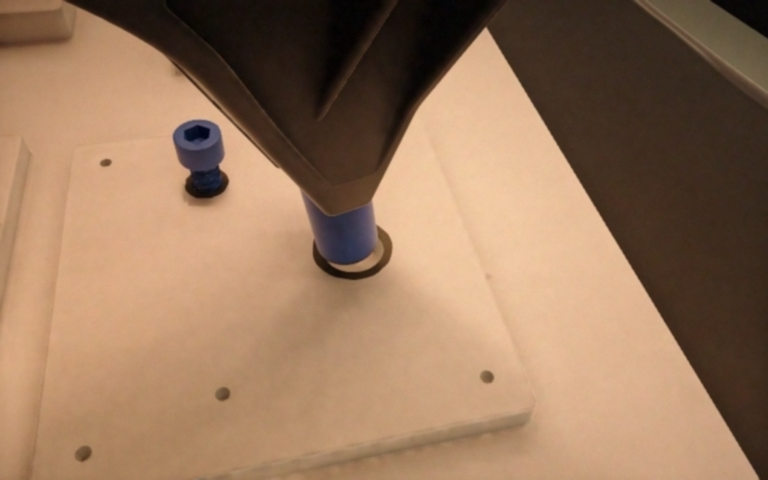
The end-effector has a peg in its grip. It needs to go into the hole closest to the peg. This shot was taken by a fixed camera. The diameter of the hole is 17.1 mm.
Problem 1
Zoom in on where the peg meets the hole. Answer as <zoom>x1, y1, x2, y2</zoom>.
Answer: <zoom>290, 160, 410, 280</zoom>
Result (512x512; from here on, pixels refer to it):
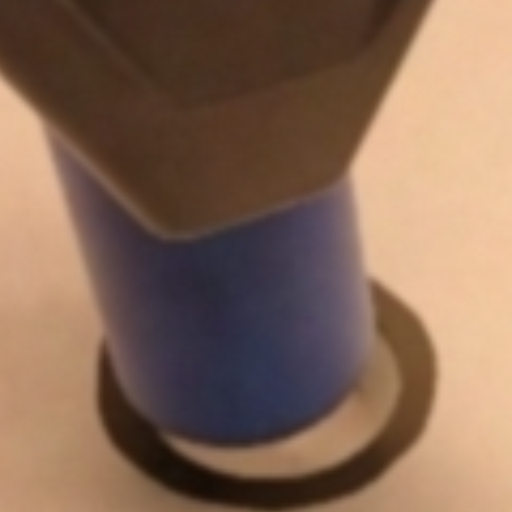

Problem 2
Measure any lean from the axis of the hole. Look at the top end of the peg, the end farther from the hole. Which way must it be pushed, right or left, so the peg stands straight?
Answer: Right

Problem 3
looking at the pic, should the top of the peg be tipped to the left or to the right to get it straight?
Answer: right

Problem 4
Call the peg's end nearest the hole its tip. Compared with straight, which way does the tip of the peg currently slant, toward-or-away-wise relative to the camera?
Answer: Away from the camera

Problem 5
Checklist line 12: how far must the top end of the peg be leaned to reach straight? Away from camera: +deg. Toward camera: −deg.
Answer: 6°
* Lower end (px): [244, 341]
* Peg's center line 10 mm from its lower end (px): [222, 245]
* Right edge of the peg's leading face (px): [375, 333]
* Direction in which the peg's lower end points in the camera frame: [0.08, 0.56, 0.83]
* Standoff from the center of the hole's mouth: 6.9 mm
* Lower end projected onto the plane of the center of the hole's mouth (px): [243, 410]
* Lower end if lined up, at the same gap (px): [269, 302]
